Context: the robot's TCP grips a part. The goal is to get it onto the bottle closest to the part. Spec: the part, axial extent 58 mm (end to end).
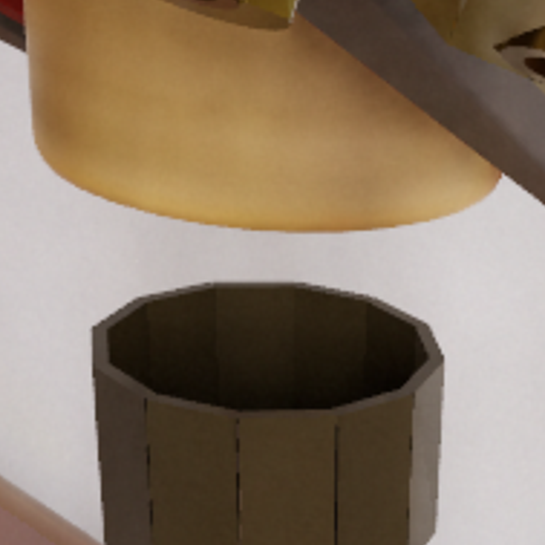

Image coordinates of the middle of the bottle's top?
[268, 343]
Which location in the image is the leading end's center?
[275, 160]
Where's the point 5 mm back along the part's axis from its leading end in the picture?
[276, 99]
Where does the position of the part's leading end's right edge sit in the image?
[502, 175]
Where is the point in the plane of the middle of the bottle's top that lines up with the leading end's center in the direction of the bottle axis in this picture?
[277, 372]
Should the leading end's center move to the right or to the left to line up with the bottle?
left
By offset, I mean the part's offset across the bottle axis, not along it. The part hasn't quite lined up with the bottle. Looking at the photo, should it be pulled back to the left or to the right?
It should be pulled back to the left.
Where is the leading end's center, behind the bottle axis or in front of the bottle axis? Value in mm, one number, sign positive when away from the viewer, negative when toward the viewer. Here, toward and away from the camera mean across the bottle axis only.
-6.4
